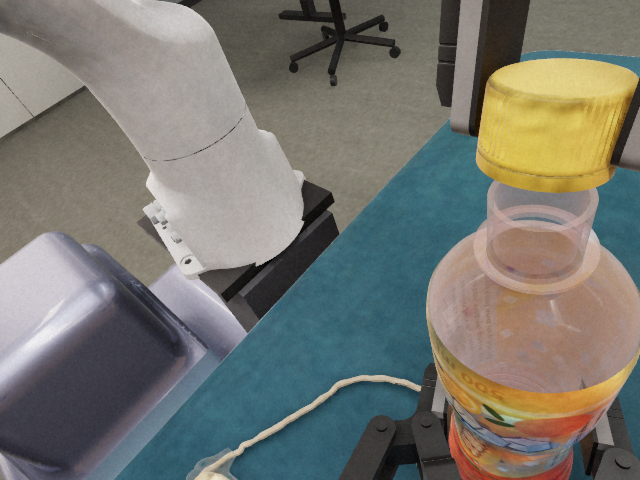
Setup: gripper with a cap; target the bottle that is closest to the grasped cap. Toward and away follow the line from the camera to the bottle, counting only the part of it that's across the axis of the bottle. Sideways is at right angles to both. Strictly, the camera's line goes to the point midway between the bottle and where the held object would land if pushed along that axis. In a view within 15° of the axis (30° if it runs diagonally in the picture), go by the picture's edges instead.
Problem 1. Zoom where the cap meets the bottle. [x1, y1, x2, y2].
[360, 0, 640, 280]
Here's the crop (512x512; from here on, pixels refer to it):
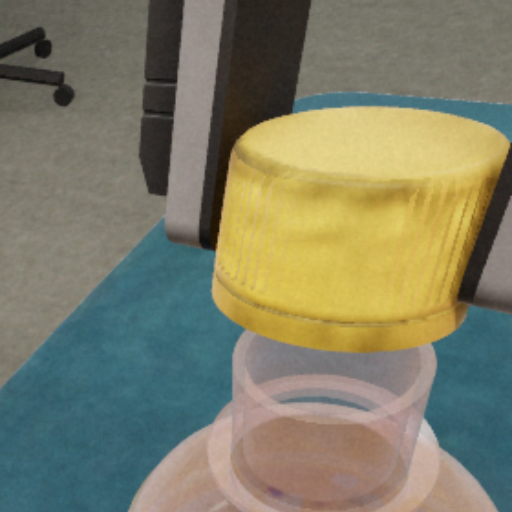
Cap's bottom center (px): [332, 293]
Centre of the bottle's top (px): [329, 357]
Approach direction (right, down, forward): [0.26, 0.65, 0.71]
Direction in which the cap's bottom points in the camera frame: [0.11, 0.80, 0.59]
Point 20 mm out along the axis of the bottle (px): [347, 236]
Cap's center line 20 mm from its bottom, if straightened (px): [352, 157]
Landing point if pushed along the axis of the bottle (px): [325, 342]
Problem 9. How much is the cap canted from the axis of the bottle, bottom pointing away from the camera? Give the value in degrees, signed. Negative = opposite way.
-14
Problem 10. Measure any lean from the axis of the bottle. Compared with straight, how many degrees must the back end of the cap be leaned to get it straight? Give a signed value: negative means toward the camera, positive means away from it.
-14°
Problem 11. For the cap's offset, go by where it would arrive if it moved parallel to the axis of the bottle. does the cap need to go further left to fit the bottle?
no
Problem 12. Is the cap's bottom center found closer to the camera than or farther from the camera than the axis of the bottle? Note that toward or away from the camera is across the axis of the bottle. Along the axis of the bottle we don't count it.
Farther
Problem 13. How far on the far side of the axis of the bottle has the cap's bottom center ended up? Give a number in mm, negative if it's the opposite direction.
3.0
